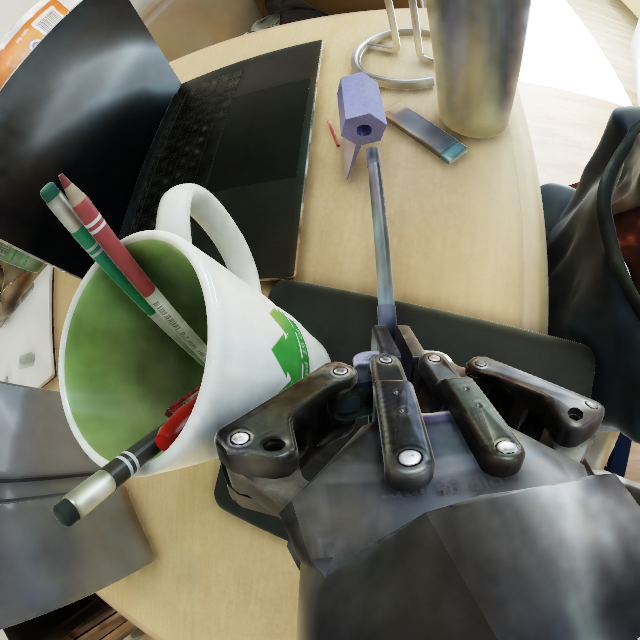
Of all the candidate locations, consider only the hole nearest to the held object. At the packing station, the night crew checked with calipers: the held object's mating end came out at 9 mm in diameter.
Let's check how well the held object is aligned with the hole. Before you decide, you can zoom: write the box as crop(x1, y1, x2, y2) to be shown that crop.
crop(320, 80, 430, 190)
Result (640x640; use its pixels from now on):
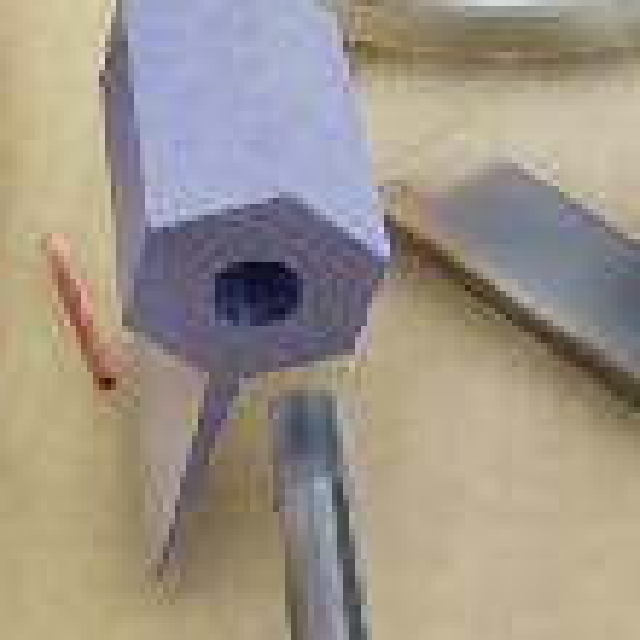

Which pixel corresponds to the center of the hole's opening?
(255, 293)

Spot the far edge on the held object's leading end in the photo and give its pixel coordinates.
(306, 430)

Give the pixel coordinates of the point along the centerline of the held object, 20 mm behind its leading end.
(319, 534)

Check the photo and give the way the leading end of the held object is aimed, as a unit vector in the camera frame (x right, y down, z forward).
[-0.01, -0.98, 0.22]

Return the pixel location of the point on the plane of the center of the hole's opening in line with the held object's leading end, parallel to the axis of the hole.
(282, 274)

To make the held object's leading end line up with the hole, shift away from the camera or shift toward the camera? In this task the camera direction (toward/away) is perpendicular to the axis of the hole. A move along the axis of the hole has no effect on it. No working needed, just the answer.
Away

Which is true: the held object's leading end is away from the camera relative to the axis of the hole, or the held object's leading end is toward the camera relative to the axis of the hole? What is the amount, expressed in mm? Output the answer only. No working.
2.9 mm toward

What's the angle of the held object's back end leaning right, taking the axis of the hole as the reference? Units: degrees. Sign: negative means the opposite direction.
-1.1

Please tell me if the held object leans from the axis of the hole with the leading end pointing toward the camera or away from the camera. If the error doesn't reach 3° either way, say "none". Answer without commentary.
none

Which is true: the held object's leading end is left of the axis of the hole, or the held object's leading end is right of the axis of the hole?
Right

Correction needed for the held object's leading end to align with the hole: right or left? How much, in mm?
3.7 mm left

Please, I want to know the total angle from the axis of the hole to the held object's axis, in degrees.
1.5

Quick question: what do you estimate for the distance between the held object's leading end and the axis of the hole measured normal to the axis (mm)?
4.7
